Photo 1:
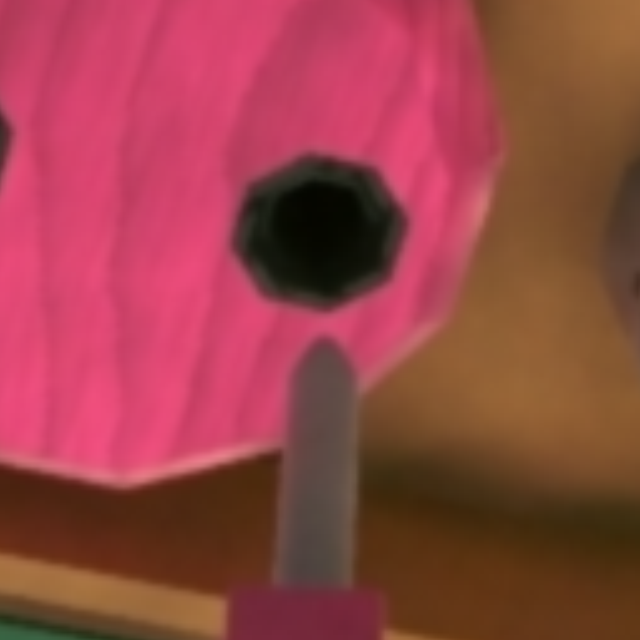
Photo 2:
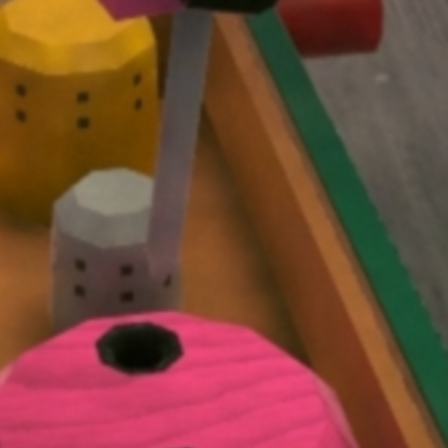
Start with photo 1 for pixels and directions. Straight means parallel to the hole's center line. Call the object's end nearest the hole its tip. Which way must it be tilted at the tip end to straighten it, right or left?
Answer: left

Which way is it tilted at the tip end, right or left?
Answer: right

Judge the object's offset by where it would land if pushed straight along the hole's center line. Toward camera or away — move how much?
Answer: 2 mm toward the camera.

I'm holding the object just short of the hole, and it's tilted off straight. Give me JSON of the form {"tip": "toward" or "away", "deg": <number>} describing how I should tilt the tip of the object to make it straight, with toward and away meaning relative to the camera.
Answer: {"tip": "away", "deg": 2}

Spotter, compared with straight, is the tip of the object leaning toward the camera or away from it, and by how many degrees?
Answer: Toward the camera, 2°
